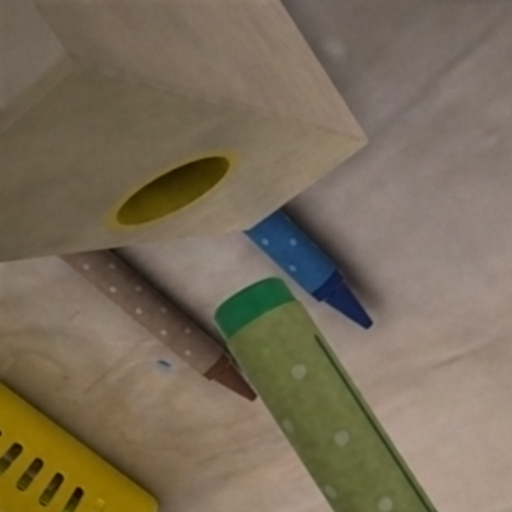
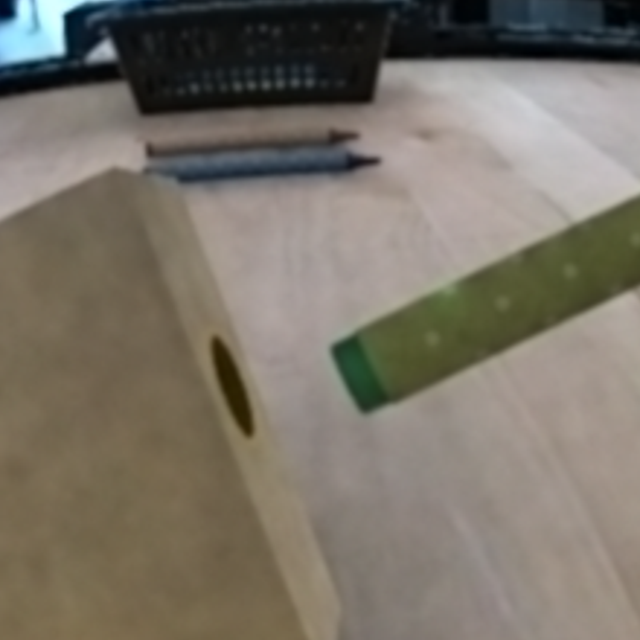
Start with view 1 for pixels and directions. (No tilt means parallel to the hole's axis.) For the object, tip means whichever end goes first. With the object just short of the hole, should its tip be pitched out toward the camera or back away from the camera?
Out toward the camera

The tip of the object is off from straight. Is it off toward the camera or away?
away

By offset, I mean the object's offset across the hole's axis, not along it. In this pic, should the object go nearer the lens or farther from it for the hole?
Nearer

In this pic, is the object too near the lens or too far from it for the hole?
Too far
